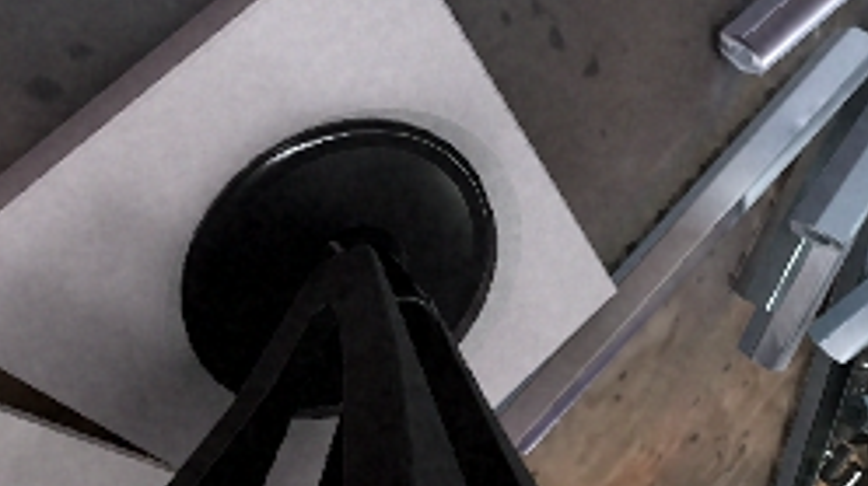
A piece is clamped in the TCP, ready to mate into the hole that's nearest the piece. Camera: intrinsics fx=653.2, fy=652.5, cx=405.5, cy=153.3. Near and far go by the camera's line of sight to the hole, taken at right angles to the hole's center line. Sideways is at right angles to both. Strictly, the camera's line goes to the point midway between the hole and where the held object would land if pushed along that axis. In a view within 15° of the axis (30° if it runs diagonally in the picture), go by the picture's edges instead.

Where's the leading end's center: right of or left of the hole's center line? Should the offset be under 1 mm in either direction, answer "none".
none

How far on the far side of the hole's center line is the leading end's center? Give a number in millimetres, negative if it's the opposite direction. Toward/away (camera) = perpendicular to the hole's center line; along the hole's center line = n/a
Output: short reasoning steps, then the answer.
Leading end at (348, 269), hole at (364, 289)
Gap along the axis ≈ 0.7 mm
Pushed straight in, it lands at (347, 267)
Its miss has a component of 27.8 px closer to the camera
Scale that way ≈ 3.26 px/mm
Offset = 27.8 / 3.26 = 8.5 mm
Final answer: -8.5

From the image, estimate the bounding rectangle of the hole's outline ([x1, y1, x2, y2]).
[202, 142, 497, 419]

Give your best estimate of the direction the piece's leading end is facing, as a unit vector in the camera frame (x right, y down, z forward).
[-0.43, -0.37, 0.82]
